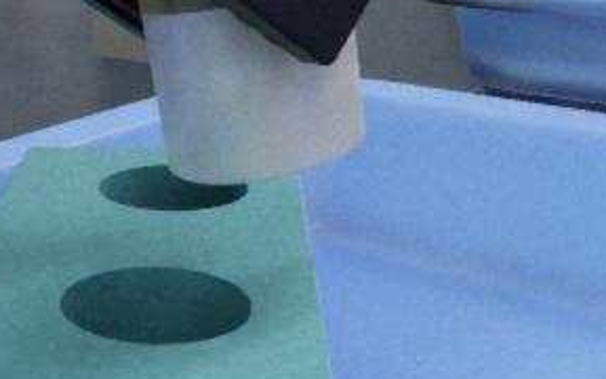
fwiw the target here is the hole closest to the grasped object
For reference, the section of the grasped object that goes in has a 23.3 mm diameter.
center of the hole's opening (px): [155, 302]
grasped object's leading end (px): [265, 150]
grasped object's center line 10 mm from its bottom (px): [253, 70]
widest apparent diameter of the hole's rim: 192 px
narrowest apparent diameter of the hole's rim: 77 px
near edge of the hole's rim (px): [148, 344]
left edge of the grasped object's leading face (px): [169, 167]
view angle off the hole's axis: 66 degrees
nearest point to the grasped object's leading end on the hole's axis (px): [159, 167]
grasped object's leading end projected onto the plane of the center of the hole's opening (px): [255, 283]
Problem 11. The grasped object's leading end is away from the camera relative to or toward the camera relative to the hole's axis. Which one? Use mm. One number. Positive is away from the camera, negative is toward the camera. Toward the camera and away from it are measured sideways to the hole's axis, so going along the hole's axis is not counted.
+7.4
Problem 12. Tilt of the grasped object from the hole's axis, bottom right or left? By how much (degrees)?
11 degrees right
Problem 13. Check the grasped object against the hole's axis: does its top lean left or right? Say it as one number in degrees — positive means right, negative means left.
-11
